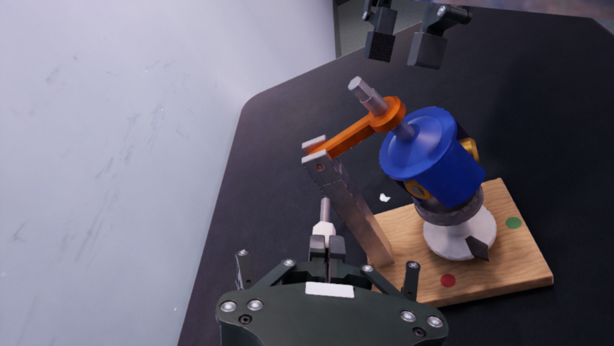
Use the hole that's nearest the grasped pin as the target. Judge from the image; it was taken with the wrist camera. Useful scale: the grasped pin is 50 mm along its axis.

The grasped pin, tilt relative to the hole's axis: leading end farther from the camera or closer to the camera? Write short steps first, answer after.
If it were straight, the grasped pin would be seen about 50° from end-on
It's seen about 39° from end-on
Its back end leans 50 - 39 = 11° closer to the camera, so its leading end points farther from the camera
Final answer: farther
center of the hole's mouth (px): (319, 167)
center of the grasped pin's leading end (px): (325, 200)
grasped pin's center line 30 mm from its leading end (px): (324, 230)
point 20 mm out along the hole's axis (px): (319, 187)
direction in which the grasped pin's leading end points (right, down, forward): [0.07, -0.56, 0.82]
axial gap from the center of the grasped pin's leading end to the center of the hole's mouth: 30.4 mm
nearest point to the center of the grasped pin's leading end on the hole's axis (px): (320, 198)
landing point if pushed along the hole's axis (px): (324, 169)
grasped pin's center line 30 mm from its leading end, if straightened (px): (327, 237)
